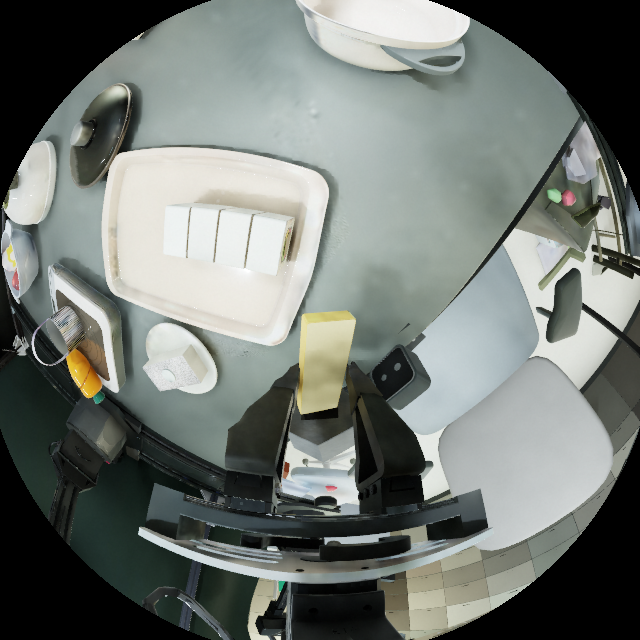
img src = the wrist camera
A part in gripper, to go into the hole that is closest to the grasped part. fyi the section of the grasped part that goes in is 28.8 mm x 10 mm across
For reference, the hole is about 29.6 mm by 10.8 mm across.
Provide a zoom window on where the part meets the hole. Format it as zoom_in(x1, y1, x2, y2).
zoom_in(210, 260, 370, 420)
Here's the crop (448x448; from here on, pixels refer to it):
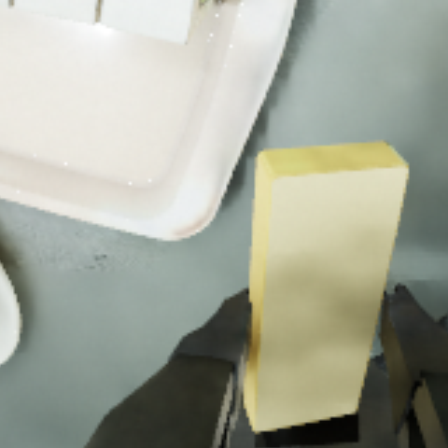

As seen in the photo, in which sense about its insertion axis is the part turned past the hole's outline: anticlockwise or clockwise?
anticlockwise

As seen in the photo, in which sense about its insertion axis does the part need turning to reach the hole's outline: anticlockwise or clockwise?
clockwise

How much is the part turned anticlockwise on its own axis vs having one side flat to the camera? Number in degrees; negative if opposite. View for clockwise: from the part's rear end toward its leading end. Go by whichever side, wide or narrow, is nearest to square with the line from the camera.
24

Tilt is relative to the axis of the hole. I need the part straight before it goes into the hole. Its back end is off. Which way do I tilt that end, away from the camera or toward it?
Away from the camera.

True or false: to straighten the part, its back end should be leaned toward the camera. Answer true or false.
false

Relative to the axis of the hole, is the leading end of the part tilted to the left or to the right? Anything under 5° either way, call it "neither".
left

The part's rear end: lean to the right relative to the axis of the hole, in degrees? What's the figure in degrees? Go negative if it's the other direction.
14

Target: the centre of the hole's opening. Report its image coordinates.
(307, 431)

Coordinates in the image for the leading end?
(300, 409)

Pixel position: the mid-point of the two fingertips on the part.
(316, 297)

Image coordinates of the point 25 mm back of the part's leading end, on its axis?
(309, 346)

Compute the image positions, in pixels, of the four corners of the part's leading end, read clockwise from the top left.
(243, 404), (343, 386), (356, 412), (253, 433)

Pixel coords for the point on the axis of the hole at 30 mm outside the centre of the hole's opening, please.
(288, 359)

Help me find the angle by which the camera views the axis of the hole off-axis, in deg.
39°

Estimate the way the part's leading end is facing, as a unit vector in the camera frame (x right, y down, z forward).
[-0.09, 0.86, 0.50]

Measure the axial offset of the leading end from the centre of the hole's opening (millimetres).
13 mm

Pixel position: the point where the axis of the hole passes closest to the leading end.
(299, 402)

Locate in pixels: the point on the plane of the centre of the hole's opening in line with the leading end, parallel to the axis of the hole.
(307, 438)
